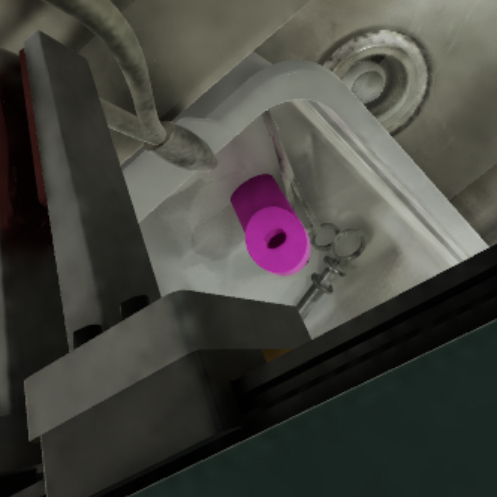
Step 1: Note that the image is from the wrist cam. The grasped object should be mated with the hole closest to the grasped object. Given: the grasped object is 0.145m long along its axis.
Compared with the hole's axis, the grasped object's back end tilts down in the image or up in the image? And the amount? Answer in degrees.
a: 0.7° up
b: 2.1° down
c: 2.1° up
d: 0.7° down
c

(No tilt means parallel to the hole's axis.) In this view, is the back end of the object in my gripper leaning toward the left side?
Yes

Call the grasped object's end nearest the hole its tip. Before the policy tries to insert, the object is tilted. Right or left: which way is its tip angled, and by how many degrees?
Right, 13.6 degrees

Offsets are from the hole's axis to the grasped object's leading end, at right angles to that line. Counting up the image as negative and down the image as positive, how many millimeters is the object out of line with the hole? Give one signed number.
-6.0 mm

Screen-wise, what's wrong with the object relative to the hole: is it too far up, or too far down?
It's too far up on the screen.

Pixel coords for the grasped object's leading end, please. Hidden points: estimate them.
(210, 164)

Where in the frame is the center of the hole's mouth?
(275, 238)

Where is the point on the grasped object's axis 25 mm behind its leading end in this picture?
(173, 144)

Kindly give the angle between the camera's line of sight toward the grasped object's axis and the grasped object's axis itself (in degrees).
32.9

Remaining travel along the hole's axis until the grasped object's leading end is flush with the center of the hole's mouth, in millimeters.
Can't tell exactly from nearly end-on: probably 120 to 154 mm. A side view would help.

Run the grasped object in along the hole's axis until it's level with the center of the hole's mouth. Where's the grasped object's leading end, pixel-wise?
(274, 227)
